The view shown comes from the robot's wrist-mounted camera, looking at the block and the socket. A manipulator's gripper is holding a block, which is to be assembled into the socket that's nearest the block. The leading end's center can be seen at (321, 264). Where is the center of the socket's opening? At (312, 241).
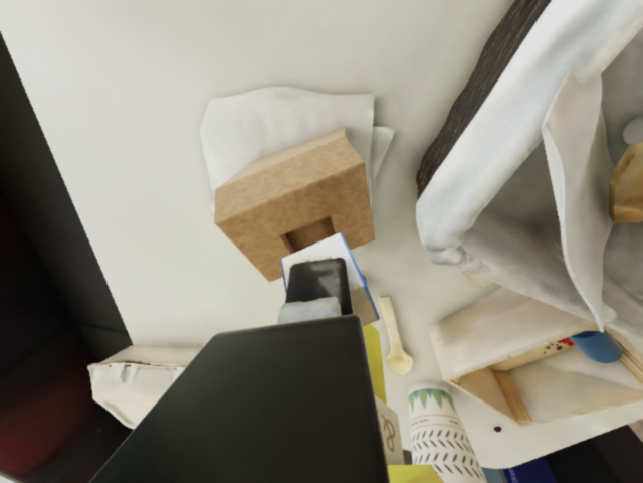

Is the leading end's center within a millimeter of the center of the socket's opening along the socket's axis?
no
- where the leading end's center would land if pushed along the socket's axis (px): (307, 224)

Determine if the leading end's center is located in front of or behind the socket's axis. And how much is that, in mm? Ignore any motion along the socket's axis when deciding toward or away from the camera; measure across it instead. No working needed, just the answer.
in front, 15.9 mm

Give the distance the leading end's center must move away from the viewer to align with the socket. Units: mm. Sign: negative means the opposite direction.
15.9

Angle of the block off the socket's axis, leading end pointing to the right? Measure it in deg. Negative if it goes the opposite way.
0

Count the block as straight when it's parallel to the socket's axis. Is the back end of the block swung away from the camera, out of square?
No

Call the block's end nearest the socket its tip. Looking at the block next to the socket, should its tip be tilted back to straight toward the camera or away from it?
Its tip should be tilted back toward the camera.
